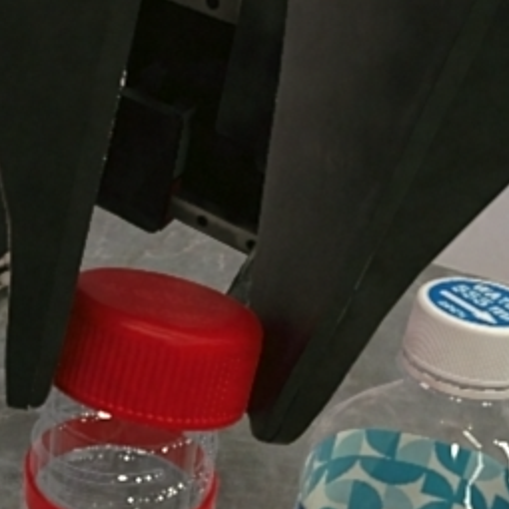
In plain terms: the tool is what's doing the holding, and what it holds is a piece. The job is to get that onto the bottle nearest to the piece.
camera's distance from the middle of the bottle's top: 14.0 cm
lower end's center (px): (142, 383)
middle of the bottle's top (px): (126, 401)
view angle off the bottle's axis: 57°
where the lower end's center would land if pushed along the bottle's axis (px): (139, 407)
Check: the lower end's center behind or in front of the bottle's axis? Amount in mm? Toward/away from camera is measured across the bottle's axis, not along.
in front, 1.2 mm
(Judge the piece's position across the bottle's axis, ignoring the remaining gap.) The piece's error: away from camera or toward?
Toward the camera.
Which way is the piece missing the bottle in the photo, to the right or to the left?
It's missing it to the right.
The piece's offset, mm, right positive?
1.8 mm
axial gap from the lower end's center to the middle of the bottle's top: 4.1 mm
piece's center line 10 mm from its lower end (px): (158, 315)
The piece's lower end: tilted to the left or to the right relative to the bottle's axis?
left
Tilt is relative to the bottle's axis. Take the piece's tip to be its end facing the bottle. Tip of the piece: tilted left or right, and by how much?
Left by 7°
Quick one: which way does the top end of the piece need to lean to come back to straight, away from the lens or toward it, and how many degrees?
Toward the lens, 11°
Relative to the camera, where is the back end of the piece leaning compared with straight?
Away from the camera
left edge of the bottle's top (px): (41, 391)
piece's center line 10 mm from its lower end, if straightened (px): (148, 319)
